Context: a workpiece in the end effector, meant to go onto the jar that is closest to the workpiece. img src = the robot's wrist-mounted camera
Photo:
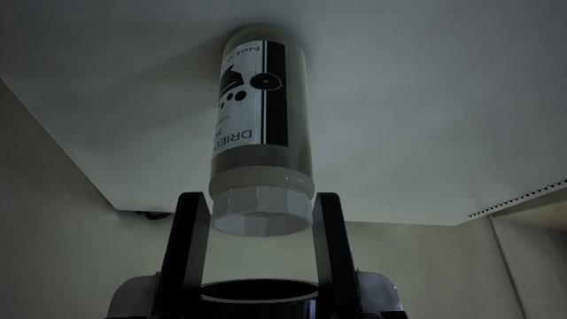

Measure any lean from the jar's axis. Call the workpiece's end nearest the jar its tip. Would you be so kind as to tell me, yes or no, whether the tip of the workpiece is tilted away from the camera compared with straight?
No
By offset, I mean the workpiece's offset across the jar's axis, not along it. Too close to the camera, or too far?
Too close.
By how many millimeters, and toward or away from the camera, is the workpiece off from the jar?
8.6 mm toward the camera.
